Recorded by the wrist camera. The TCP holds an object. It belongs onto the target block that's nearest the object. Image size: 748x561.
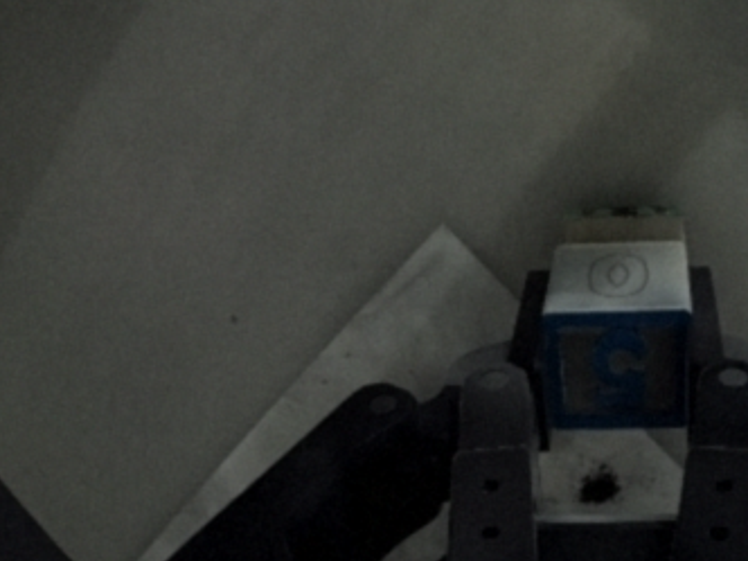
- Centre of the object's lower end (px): [622, 299]
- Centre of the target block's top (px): [625, 279]
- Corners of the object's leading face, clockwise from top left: [554, 243], [685, 240], [684, 350], [564, 352]
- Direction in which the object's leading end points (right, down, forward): [0.08, -0.53, 0.85]
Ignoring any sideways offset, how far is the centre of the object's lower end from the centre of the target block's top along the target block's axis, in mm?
Can't tell exactly when looking along the axis: probably 4 to 24 mm. A side view would help.
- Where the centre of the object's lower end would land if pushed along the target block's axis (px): [622, 293]
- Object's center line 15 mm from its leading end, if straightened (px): [620, 311]
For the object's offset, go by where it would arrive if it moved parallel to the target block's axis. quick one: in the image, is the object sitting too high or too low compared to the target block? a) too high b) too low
b
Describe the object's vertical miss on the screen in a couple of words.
Too far down
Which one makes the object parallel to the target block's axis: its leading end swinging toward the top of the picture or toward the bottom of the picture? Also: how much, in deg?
Down, 21°
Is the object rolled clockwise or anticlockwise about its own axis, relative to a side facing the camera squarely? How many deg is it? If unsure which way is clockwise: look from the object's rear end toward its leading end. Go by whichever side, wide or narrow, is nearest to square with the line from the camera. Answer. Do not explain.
Anticlockwise, 4°
